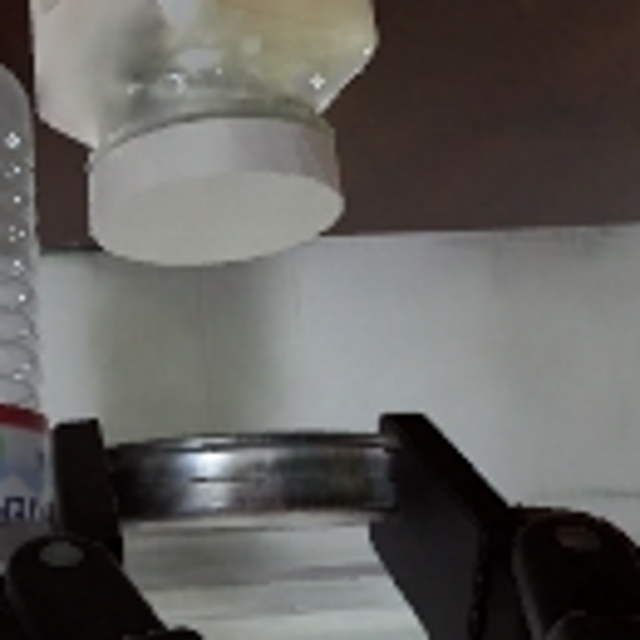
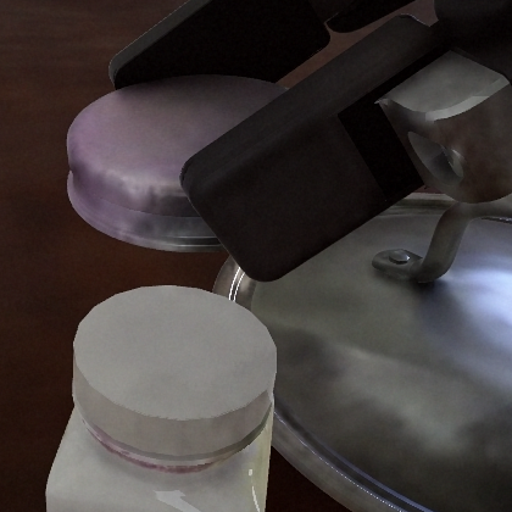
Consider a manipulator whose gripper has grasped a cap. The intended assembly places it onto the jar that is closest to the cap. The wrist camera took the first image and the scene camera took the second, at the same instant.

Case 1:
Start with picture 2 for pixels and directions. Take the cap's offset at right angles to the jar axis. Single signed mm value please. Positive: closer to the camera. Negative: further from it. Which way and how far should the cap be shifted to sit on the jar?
0.9
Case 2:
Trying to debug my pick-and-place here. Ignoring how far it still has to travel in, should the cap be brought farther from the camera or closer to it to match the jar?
Closer
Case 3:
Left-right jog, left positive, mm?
1.8 mm
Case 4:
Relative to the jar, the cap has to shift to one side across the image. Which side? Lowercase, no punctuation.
left
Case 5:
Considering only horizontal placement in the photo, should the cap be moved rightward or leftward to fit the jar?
It should be moved leftward.
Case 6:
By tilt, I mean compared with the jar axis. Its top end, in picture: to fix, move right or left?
right
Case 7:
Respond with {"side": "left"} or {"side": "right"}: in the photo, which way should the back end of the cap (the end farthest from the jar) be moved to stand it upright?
{"side": "right"}
